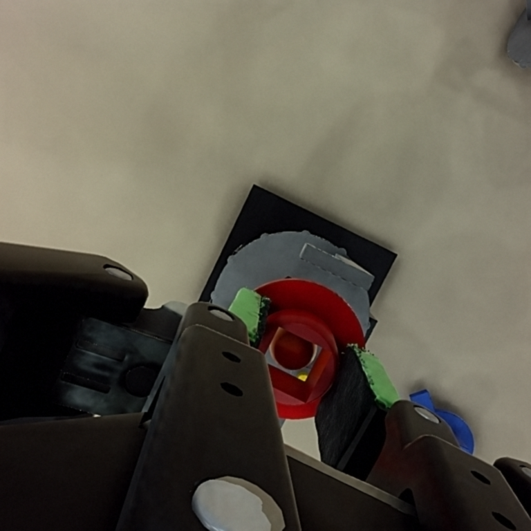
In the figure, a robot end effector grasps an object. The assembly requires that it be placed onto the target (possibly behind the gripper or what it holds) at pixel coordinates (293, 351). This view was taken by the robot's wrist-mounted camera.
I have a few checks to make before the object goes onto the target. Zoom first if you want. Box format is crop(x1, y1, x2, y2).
crop(210, 250, 420, 460)
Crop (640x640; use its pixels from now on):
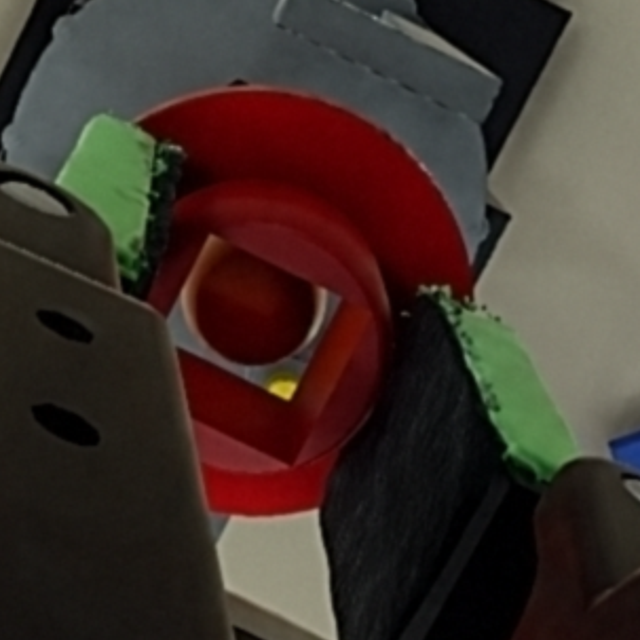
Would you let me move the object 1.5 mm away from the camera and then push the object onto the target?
Yes. It's already straight, so go ahead.
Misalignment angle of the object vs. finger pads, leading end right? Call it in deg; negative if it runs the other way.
0
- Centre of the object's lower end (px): (252, 295)
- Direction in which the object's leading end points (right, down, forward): [0.06, -0.12, 0.99]
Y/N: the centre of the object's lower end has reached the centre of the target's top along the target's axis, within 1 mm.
Yes
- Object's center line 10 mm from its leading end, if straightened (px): (255, 327)
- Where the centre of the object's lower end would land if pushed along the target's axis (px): (252, 293)
